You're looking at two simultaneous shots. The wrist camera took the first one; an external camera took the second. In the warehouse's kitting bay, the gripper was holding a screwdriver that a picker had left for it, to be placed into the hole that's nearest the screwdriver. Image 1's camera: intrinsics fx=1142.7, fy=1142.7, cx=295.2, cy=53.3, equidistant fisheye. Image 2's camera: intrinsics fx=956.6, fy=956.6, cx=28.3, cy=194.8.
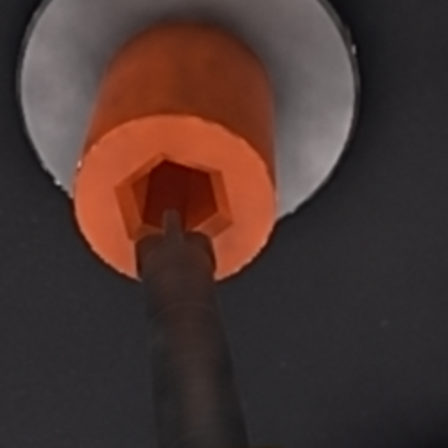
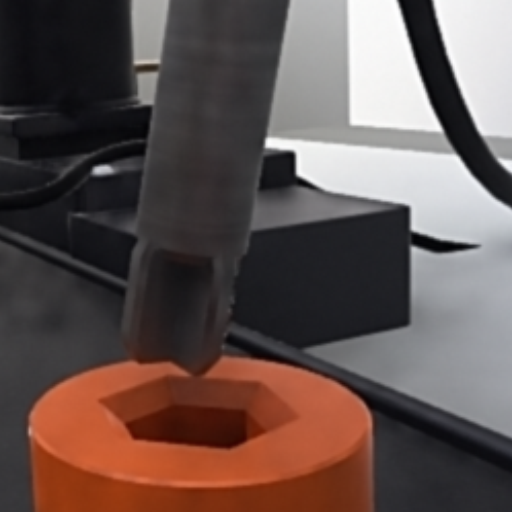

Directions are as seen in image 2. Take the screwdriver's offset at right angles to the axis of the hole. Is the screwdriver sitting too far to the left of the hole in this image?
Yes
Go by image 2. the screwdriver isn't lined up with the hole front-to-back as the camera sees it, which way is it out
forward, toward the camera
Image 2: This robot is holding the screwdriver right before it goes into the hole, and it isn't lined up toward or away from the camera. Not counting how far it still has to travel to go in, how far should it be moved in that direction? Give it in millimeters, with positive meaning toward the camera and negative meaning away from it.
-1.2 mm
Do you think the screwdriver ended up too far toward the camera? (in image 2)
Yes
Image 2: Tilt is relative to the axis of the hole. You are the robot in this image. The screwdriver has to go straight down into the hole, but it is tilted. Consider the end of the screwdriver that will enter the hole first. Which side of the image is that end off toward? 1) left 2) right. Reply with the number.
1
